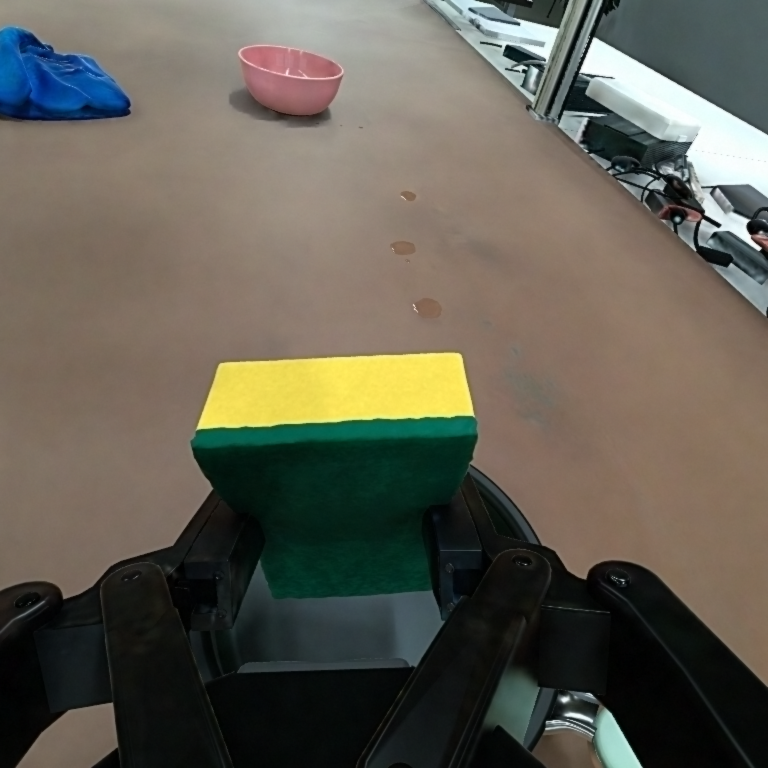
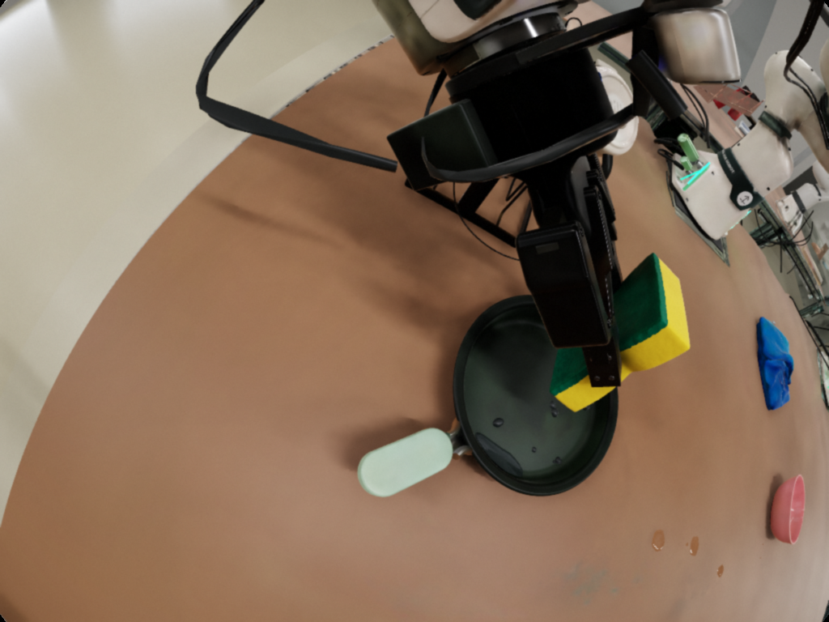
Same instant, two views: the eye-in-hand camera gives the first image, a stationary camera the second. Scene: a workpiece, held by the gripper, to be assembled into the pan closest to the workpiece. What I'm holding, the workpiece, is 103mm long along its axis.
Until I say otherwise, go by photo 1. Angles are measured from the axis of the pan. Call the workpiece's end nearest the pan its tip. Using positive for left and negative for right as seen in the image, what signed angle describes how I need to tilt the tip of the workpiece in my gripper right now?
11°
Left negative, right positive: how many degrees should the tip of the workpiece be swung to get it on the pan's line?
-11°
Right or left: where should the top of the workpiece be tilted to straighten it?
right
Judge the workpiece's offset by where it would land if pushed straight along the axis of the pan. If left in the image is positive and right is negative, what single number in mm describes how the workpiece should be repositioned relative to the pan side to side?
-16.3 mm
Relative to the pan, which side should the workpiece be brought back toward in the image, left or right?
Right
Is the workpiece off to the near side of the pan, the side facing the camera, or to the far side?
near
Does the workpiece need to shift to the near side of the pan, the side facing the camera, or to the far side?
far
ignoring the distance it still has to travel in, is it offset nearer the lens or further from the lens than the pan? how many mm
nearer the lens, 10.1 mm
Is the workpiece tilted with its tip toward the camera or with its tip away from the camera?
It's tilted 6° with its tip away from the camera.
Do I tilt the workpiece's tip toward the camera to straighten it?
Yes.
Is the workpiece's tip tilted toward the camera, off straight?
No.
